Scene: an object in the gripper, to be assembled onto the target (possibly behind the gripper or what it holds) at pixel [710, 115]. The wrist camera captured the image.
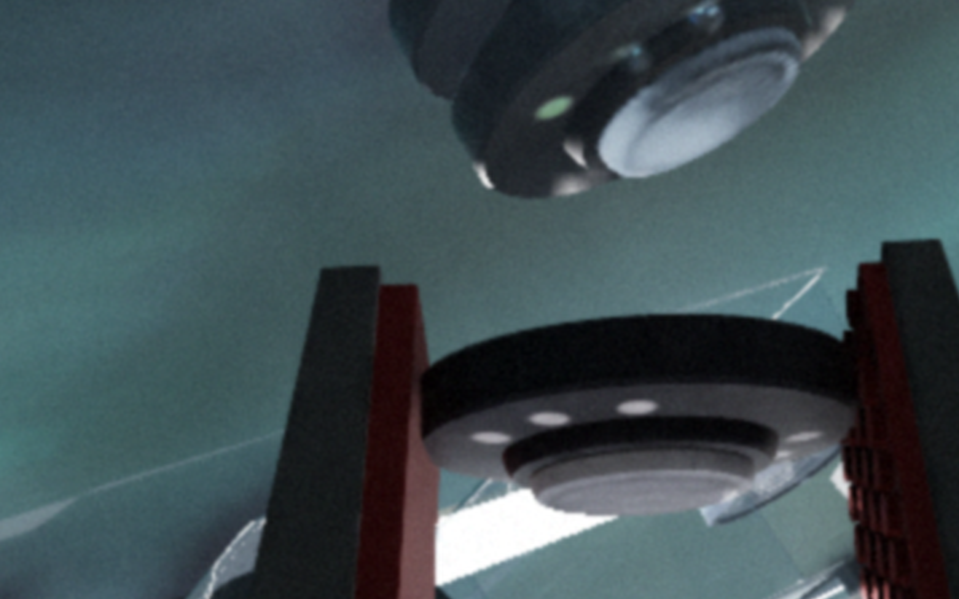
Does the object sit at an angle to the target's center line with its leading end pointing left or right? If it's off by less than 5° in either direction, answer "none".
right

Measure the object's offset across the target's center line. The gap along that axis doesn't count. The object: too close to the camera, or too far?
Too far

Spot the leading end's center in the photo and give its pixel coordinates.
[635, 376]

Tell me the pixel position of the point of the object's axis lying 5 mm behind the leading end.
[639, 437]

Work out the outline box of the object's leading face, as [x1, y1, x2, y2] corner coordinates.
[415, 312, 855, 428]

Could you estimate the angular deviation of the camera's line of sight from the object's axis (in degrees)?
75.5

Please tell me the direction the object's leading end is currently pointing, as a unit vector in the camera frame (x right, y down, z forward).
[-0.06, -0.90, 0.42]

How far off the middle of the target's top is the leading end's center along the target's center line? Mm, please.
11.9 mm

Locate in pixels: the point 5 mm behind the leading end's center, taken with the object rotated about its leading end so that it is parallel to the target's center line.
[666, 429]

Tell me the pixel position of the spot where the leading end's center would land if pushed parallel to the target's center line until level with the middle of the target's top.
[566, 256]
